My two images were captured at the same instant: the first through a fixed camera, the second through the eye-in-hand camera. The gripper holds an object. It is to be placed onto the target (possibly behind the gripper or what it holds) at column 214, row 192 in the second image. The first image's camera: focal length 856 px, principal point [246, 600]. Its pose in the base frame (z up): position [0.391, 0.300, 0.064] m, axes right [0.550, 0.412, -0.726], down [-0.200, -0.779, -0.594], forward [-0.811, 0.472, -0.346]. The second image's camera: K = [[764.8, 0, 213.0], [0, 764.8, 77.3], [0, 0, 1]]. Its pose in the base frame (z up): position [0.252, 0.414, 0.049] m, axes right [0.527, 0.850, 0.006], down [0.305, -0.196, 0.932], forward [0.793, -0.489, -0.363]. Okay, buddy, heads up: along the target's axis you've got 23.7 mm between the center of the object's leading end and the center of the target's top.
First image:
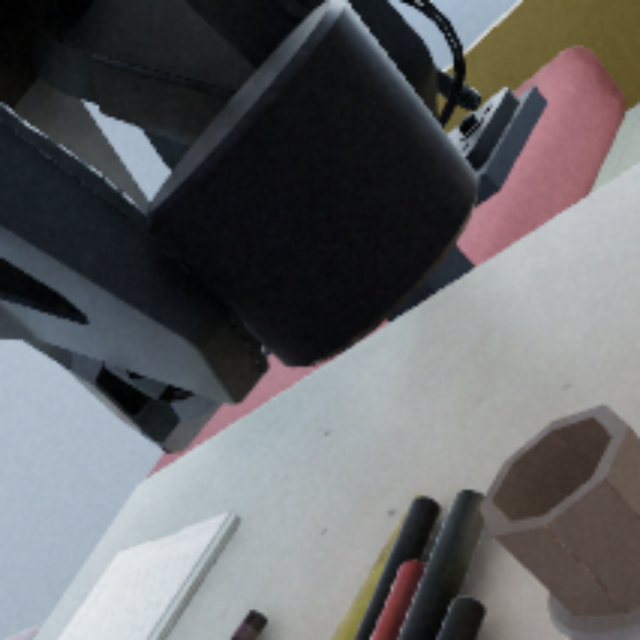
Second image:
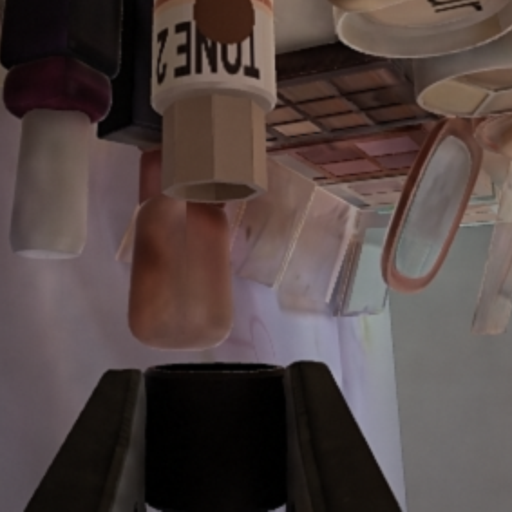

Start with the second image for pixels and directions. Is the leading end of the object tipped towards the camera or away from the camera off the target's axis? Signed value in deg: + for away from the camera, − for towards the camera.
-5

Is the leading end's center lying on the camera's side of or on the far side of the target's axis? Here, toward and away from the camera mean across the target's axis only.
far side

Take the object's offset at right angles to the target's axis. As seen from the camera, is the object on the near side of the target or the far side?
far
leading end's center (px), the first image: [377, 276]
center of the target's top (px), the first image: [548, 469]
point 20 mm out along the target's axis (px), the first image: [400, 311]
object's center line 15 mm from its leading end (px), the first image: [242, 122]
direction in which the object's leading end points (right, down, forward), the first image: [0.70, 0.57, 0.42]
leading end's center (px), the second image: [215, 367]
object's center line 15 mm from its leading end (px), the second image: [216, 490]
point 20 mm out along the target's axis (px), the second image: [215, 337]
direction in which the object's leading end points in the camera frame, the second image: [-0.01, -0.96, 0.29]
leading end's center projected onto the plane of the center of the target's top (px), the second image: [214, 194]
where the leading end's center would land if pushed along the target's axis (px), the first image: [558, 471]
